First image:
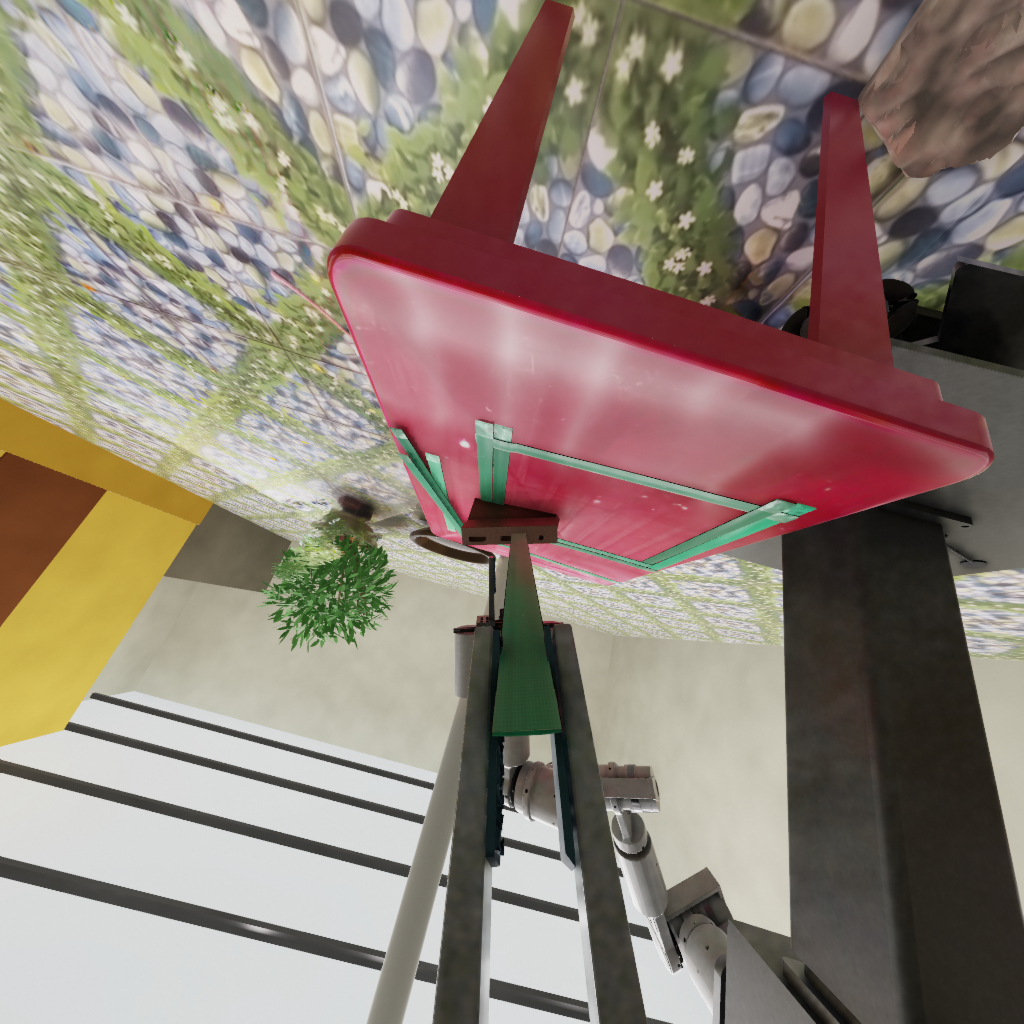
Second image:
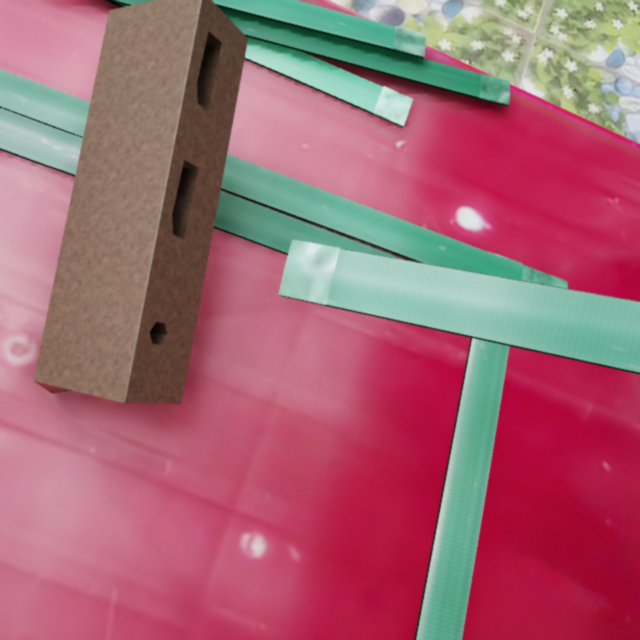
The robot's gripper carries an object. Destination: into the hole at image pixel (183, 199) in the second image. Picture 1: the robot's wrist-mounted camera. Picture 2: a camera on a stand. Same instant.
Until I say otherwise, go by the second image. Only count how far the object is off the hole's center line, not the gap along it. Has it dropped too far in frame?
Yes
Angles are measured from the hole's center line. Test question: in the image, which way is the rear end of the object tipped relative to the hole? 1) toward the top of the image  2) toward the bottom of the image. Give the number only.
2
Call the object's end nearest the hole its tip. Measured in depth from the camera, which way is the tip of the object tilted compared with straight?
Toward the camera
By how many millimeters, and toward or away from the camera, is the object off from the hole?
9.7 mm away from the camera.
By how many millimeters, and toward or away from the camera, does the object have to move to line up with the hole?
9.7 mm toward the camera.
